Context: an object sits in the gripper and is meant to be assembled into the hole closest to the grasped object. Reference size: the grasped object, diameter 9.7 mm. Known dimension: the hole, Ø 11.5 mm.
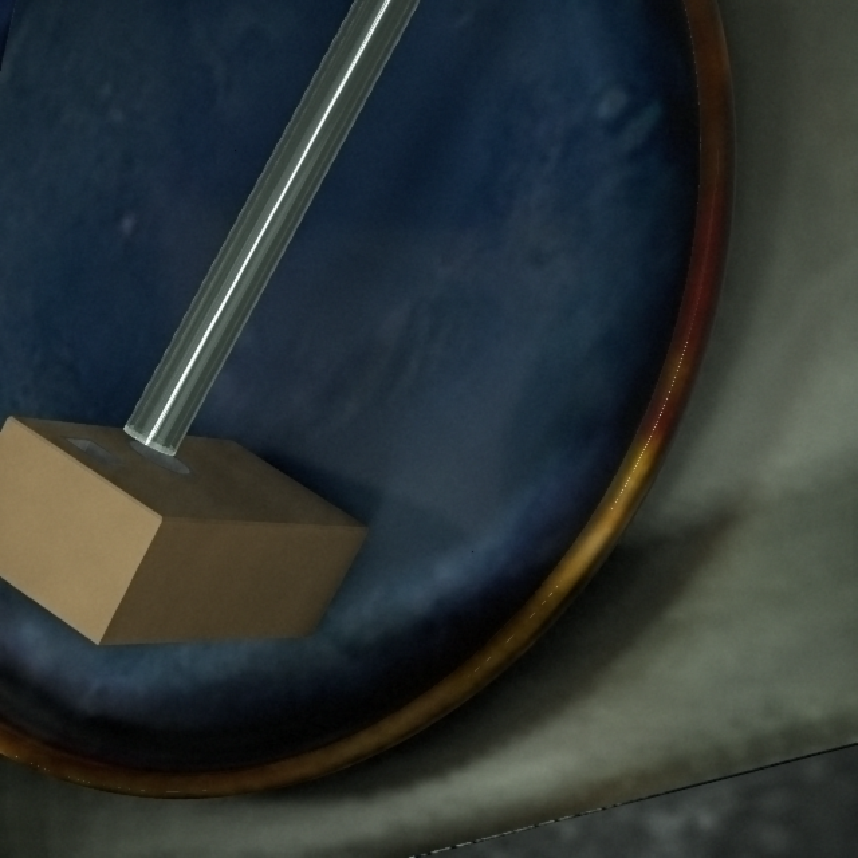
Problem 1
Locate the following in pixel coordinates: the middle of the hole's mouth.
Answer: (159, 457)
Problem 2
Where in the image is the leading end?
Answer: (148, 442)
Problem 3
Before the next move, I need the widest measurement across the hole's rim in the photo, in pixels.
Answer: 66
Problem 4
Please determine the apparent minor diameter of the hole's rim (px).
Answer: 14
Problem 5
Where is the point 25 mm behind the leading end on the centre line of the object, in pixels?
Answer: (217, 314)
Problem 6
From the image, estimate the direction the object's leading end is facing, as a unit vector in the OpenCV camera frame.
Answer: [-0.48, 0.87, 0.08]
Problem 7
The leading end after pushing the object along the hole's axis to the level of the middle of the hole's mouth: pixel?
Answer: (141, 456)
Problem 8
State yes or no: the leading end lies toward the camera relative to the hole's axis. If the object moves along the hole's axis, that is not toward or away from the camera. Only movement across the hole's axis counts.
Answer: yes
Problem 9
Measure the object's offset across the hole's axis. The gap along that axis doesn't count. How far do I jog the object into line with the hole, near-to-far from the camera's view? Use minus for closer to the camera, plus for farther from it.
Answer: +6.0 mm
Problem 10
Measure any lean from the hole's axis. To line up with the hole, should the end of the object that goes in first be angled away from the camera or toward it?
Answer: away
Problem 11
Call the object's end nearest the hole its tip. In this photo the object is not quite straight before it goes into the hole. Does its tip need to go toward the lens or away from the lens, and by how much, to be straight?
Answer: Away from the lens, 4°
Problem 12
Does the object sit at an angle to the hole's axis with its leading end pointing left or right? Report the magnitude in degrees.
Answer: 1 deg left
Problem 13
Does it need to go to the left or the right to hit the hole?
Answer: right
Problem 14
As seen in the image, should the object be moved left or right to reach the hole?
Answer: Right
